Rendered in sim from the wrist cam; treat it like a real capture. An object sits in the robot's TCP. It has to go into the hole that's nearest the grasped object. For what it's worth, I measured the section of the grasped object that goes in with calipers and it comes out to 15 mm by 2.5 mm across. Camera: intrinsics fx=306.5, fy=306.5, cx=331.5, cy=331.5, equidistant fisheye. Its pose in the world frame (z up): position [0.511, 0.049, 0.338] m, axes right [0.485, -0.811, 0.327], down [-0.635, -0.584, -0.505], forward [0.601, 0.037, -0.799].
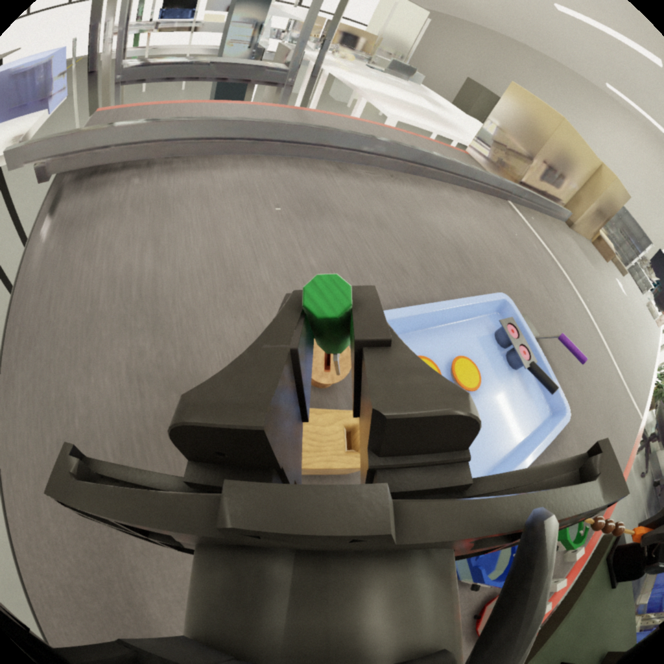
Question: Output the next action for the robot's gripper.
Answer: Swing the object's rear end 15° toward the bottom of the picture, pivoting on its leading end. Twist it 3° clockwise, as seen from its rear end. Shift the object 8.8 mm left and 1.7 mm toward the top of the picture. Then guide it straight in.

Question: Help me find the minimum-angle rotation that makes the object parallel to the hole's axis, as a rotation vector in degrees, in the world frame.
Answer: [8, -12, 6]

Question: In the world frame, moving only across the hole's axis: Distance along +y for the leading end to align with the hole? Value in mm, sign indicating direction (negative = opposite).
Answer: 8.1

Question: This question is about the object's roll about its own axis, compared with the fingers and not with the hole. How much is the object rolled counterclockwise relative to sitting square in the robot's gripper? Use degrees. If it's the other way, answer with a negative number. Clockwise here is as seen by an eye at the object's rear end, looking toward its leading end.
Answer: 0

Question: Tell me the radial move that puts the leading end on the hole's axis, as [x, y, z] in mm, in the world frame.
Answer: [-3.0, 8.1, -2.3]

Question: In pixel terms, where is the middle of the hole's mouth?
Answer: (327, 359)

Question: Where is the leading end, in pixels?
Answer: (338, 364)

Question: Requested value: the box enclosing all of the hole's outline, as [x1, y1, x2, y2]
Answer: [324, 349, 330, 370]

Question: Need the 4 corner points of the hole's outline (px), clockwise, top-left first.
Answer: (325, 349), (330, 349), (329, 370), (324, 369)

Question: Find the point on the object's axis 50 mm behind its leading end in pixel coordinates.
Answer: (335, 348)

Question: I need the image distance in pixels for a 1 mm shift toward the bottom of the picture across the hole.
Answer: 1.2

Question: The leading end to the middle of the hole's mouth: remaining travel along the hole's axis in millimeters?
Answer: Unclear from nearly end-on: about 10 to 35 mm. A look from the side would help.

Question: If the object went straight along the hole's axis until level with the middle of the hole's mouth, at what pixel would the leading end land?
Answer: (338, 361)

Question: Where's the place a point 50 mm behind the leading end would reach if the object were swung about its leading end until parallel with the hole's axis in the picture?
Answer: (337, 372)

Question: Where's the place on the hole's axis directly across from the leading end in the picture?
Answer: (325, 362)
